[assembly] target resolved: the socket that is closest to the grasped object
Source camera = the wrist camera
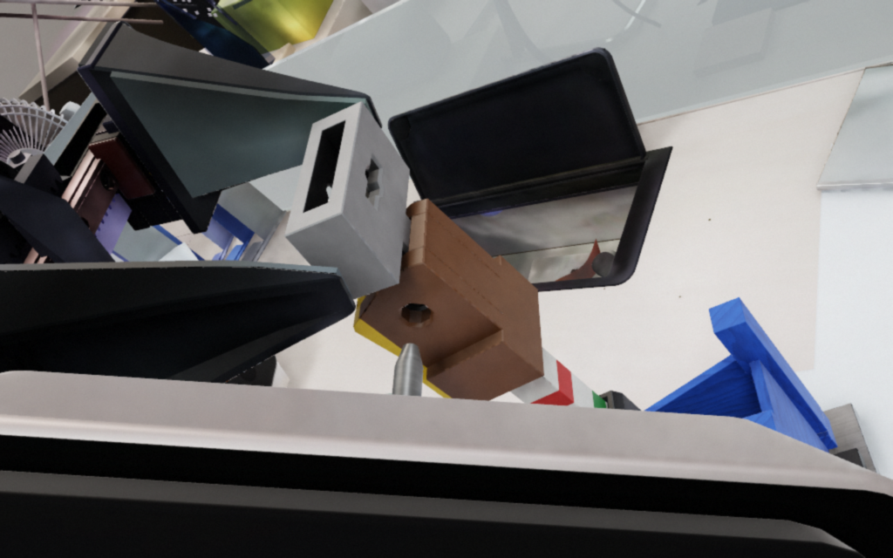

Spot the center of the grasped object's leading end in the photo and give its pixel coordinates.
x=410, y=346
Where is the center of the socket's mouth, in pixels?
x=415, y=315
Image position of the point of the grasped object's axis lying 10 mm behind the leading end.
x=407, y=382
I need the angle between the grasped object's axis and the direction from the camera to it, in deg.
62
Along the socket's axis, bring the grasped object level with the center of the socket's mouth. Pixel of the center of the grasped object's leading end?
x=413, y=315
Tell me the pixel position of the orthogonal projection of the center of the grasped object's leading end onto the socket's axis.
x=413, y=346
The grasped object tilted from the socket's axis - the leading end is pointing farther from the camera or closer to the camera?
Closer
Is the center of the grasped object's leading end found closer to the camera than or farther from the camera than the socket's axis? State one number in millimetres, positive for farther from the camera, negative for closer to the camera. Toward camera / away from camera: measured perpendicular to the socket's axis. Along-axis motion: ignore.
0
